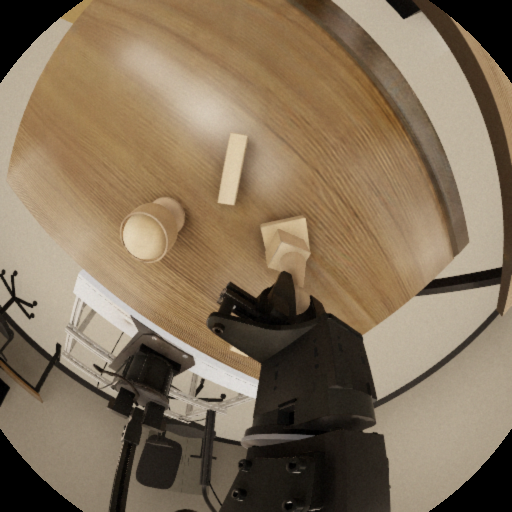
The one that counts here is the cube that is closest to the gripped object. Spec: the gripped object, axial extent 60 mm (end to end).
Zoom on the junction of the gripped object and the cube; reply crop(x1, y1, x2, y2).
crop(230, 190, 350, 310)
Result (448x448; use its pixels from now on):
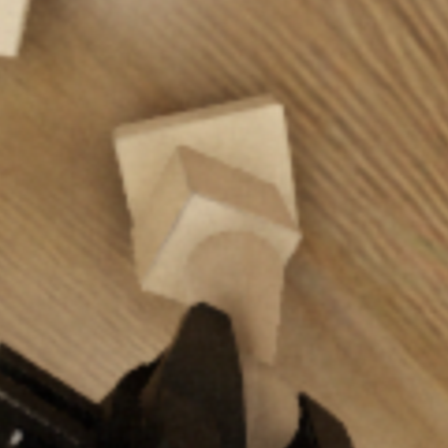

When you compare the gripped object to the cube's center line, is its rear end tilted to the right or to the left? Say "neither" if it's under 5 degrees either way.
Left

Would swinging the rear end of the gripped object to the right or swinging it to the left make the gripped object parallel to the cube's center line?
Right
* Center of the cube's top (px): [221, 263]
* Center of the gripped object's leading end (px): [233, 273]
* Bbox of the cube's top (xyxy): [137, 188, 304, 329]
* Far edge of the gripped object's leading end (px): [245, 313]
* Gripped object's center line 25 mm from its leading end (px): [239, 334]
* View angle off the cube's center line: 32 degrees
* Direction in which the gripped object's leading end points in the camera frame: [0.09, -0.50, 0.86]
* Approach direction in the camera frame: [-0.02, -0.49, 0.87]
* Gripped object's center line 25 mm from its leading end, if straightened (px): [251, 333]
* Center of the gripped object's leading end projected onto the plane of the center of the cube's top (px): [232, 269]
